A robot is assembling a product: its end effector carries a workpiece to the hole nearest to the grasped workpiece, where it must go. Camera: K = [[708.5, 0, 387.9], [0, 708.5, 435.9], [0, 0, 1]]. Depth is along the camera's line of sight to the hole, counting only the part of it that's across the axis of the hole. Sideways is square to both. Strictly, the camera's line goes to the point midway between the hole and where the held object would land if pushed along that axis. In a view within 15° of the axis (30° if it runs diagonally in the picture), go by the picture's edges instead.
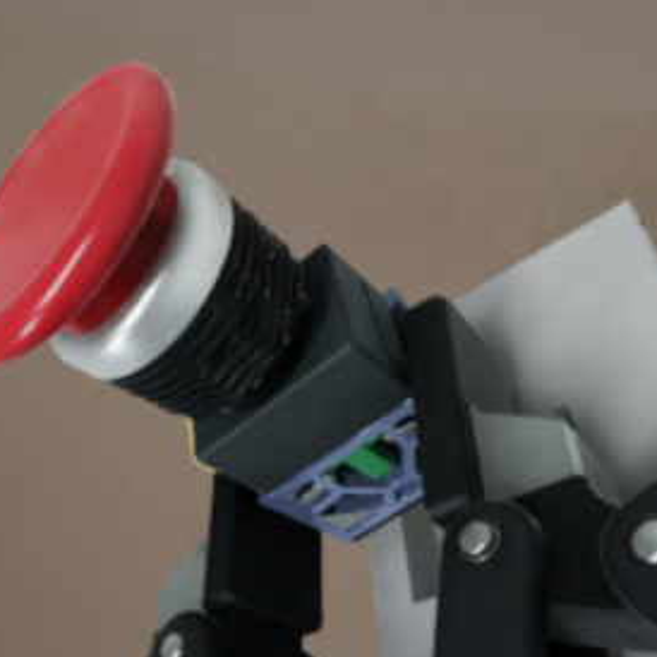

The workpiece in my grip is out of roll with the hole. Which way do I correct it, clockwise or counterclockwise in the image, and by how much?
Clockwise, by 8°.
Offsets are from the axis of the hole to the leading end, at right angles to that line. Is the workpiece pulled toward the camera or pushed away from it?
pushed
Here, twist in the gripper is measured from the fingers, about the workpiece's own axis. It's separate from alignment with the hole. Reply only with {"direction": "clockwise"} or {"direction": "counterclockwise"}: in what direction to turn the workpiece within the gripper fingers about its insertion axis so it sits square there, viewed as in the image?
{"direction": "clockwise"}
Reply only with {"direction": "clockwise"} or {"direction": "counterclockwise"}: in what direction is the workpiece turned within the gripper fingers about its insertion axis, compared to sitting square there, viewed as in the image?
{"direction": "counterclockwise"}
